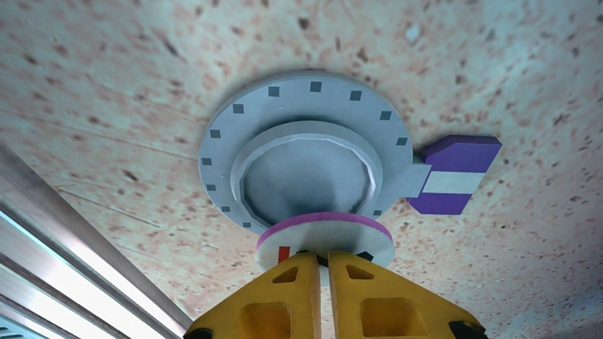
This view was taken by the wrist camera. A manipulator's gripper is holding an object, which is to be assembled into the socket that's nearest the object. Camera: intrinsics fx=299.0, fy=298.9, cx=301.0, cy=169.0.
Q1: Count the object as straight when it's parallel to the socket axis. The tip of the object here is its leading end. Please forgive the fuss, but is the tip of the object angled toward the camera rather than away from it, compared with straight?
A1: Yes

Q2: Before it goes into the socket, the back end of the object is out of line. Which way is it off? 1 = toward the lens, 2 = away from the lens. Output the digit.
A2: 2

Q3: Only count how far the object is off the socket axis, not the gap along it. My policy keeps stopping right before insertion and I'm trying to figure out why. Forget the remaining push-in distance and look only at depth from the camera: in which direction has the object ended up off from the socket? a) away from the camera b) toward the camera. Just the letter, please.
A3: a

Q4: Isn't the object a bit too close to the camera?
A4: No

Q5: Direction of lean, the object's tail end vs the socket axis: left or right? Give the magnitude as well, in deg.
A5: left, 1°
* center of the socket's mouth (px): [307, 193]
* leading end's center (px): [323, 249]
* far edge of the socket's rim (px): [311, 234]
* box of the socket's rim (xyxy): [241, 139, 373, 234]
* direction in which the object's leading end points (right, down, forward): [-0.02, -0.73, 0.68]
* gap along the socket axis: 16.3 mm
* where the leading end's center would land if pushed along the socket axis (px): [319, 209]
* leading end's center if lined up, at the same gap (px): [309, 234]
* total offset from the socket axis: 8.6 mm
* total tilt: 7°
